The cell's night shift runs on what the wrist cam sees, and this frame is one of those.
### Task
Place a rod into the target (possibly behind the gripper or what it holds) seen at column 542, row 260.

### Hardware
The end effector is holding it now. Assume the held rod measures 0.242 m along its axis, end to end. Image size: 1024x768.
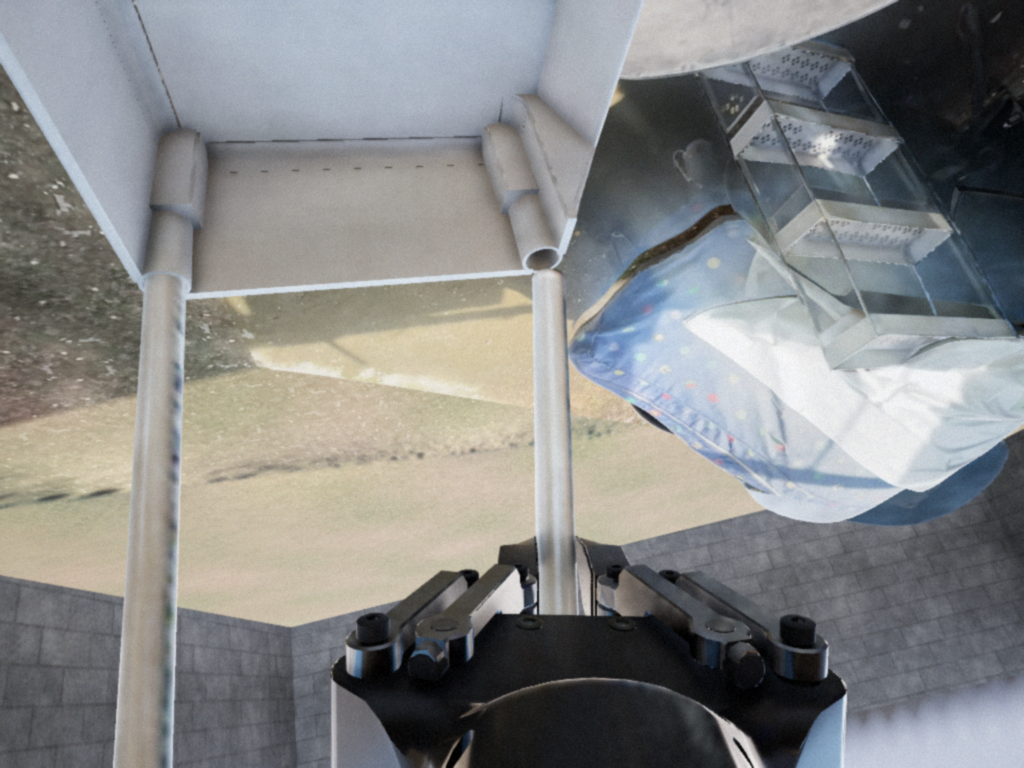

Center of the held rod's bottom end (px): (548, 277)
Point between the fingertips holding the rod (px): (555, 542)
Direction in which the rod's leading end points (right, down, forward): [0.00, -0.90, 0.43]
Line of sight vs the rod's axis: 54.8 degrees
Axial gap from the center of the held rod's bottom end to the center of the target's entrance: 8.6 mm
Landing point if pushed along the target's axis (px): (544, 262)

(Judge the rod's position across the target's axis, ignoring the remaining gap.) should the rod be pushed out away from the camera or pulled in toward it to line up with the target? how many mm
pulled in toward the camera, 1.8 mm

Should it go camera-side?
Yes.
